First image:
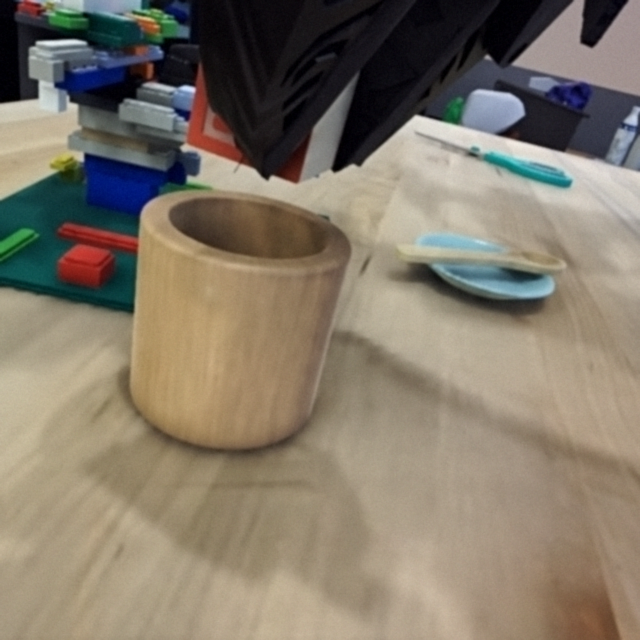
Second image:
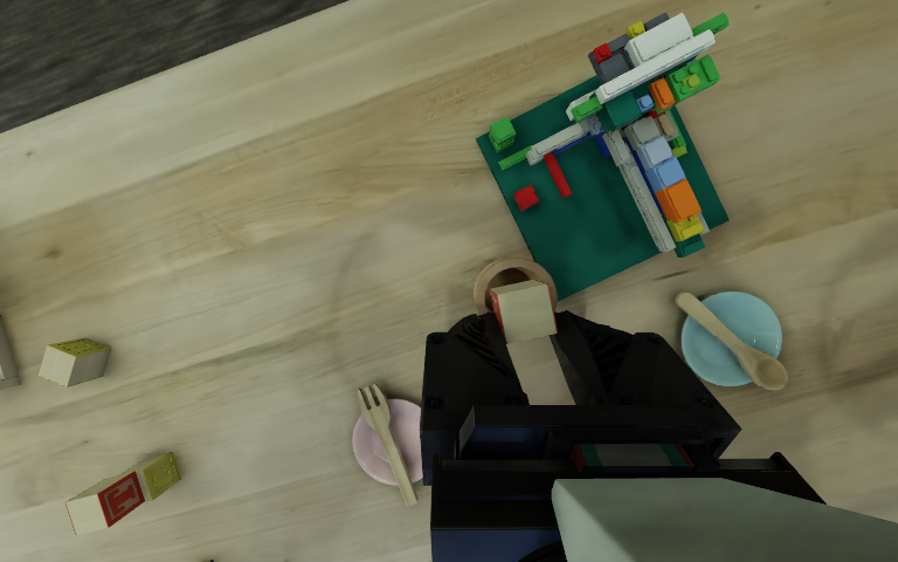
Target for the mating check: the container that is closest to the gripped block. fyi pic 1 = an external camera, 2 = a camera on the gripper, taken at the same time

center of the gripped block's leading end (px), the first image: [264, 157]
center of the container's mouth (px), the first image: [250, 224]
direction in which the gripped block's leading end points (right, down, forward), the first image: [-0.28, 0.86, 0.43]
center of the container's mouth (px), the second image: [516, 298]
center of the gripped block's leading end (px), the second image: [516, 305]
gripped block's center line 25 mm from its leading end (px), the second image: [525, 313]
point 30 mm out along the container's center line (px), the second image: [523, 303]
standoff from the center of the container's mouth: 19.6 mm
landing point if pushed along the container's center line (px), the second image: [512, 302]
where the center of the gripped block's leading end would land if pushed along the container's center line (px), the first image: [252, 229]
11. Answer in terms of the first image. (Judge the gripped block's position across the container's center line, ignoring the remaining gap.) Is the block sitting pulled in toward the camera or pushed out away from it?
Pulled in toward the camera, 3.8 mm.
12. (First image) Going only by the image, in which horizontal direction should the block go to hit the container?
Leftward
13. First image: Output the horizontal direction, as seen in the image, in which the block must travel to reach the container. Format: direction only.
left
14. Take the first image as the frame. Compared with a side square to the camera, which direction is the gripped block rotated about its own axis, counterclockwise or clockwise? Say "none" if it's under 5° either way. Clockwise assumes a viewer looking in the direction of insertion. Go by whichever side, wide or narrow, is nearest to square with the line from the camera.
clockwise
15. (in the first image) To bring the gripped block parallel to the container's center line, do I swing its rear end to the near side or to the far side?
near side
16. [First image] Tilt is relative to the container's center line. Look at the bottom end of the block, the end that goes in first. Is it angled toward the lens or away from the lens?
toward
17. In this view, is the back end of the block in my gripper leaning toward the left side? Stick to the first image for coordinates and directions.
No
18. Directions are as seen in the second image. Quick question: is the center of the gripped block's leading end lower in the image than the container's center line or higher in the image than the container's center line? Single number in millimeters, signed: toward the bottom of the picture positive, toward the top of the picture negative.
+2.7
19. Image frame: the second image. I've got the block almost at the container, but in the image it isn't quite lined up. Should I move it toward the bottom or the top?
top
